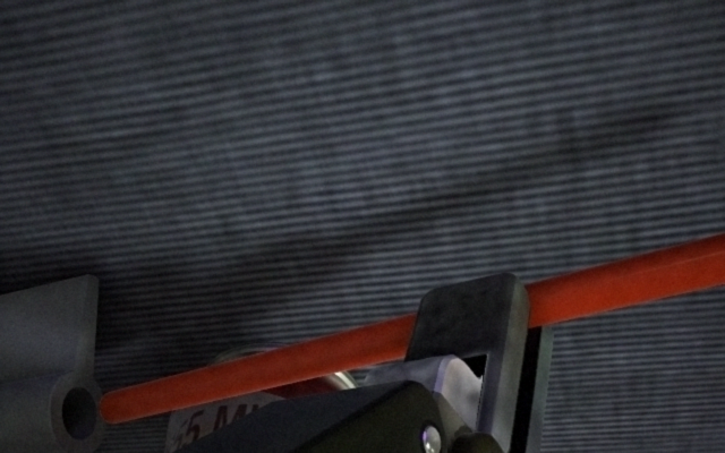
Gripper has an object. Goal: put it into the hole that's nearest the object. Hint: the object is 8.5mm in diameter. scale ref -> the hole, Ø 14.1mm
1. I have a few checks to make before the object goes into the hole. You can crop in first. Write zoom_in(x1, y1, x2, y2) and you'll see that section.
zoom_in(10, 243, 220, 453)
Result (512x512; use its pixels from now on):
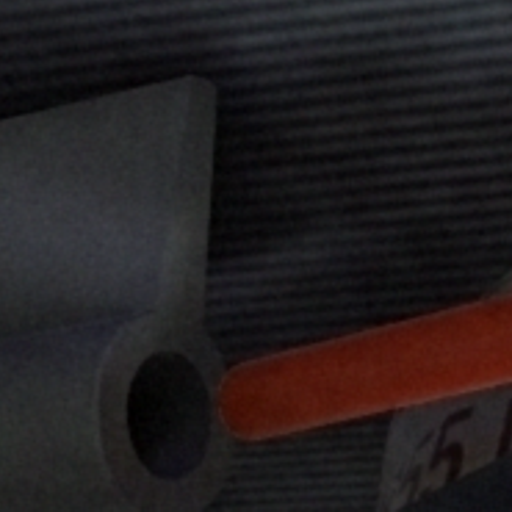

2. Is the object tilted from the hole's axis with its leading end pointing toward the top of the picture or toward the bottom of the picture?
Down

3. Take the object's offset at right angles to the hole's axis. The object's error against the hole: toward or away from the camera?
Away

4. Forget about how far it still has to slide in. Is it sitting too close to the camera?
No

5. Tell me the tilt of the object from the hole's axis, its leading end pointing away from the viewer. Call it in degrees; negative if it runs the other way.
12.9

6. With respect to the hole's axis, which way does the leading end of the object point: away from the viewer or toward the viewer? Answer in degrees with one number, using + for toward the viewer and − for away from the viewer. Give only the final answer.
-12.9
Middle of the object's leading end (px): [248, 401]
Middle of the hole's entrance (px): [170, 415]
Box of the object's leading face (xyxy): [216, 362, 278, 441]
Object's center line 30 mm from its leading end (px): [447, 352]
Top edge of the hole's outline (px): [163, 350]
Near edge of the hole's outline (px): [127, 422]
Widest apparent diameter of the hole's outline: 131 px
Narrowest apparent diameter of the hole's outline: 84 px
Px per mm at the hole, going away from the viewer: 6.0
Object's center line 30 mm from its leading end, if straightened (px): [488, 358]
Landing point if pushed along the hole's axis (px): [183, 413]
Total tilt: 13.1°
